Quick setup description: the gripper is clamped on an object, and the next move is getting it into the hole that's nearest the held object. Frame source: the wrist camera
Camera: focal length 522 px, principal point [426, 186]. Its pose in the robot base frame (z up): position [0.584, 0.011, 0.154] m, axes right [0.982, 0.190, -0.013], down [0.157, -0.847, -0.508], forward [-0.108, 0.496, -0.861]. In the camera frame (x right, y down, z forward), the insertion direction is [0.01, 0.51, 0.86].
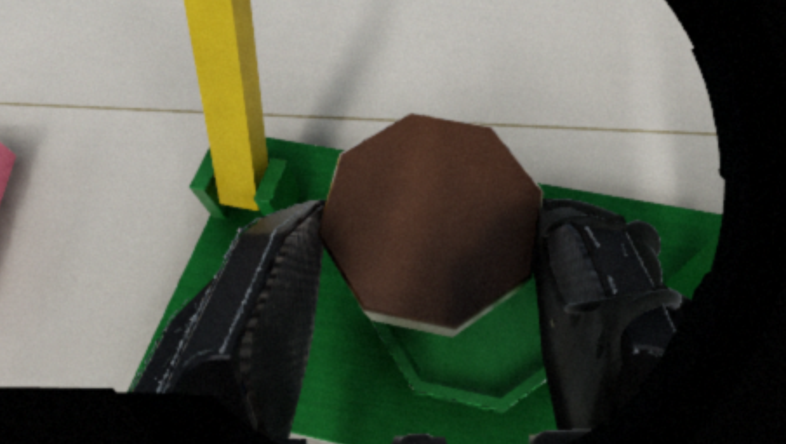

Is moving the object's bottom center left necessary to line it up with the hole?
No
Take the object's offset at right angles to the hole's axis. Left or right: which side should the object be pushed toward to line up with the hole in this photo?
right
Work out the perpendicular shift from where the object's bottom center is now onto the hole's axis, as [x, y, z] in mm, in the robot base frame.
[13.0, -4.2, 0.0]
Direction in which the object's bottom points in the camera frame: [0.01, 0.35, 0.94]
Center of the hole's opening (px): [476, 296]
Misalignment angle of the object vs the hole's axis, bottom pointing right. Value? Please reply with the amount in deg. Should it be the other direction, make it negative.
-2
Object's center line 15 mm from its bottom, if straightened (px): [430, 204]
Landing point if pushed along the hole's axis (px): [431, 273]
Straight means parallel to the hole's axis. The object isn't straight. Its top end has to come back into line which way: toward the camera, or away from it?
away
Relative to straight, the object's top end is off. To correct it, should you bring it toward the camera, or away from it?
away
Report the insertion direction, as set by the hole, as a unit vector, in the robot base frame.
[0.00, 0.00, -1.00]
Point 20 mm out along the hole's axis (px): [481, 269]
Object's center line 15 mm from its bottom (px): [431, 216]
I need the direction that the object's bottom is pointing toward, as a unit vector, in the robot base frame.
[-0.04, 0.17, -0.98]
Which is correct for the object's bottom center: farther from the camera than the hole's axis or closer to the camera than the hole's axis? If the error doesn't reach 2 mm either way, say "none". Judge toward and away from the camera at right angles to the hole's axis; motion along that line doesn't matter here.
Farther
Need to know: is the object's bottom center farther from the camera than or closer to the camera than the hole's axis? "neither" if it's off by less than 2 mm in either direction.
Farther
